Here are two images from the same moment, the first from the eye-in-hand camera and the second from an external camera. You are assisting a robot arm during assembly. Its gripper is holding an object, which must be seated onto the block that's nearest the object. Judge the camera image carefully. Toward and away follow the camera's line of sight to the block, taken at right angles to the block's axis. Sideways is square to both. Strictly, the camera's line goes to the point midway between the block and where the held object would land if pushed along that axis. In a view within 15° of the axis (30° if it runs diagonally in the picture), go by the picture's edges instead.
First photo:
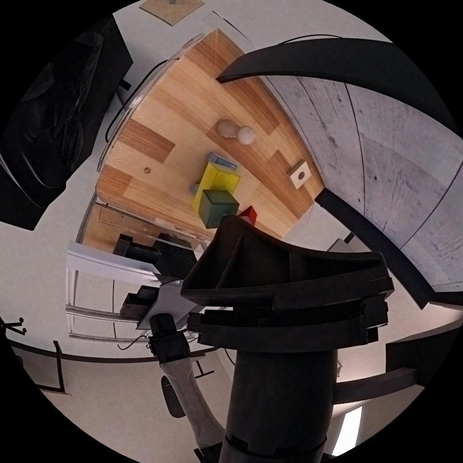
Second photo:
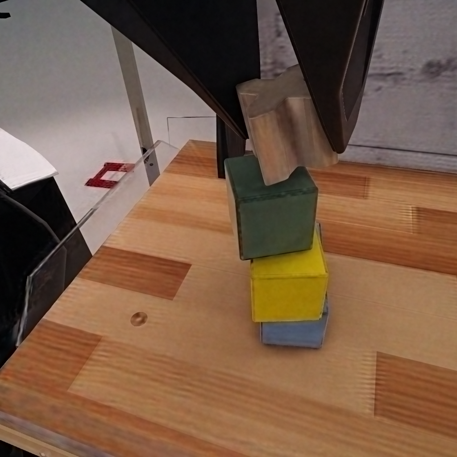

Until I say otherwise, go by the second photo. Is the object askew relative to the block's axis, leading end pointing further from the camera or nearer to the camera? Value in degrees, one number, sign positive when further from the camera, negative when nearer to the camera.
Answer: 5
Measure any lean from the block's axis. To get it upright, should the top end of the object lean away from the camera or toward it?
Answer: away
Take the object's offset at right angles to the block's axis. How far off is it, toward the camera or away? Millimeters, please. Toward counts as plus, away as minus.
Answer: +2.1 mm
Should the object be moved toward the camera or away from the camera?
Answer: away from the camera
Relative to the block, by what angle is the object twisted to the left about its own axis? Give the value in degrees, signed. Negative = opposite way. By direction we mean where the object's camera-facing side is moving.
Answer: -1
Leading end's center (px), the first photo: [232, 225]
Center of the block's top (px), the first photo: [223, 216]
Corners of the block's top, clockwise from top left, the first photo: [212, 203], [240, 204], [232, 227], [206, 229]
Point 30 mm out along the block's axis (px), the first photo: [237, 237]
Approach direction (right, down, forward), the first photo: [-0.43, -0.63, 0.65]
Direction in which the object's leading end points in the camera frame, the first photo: [-0.23, -0.65, 0.72]
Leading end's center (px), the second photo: [292, 155]
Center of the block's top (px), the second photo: [268, 171]
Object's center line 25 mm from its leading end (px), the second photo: [280, 87]
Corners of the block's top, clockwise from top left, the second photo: [223, 157], [296, 147], [320, 188], [235, 200]
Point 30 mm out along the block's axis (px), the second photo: [268, 90]
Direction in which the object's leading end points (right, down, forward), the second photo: [0.26, 0.68, 0.69]
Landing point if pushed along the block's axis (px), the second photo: [291, 175]
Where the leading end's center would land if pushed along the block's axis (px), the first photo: [228, 220]
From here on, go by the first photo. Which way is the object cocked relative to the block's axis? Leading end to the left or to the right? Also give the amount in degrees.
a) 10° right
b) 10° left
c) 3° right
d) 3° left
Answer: a
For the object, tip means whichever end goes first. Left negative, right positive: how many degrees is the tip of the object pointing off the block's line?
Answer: 10°
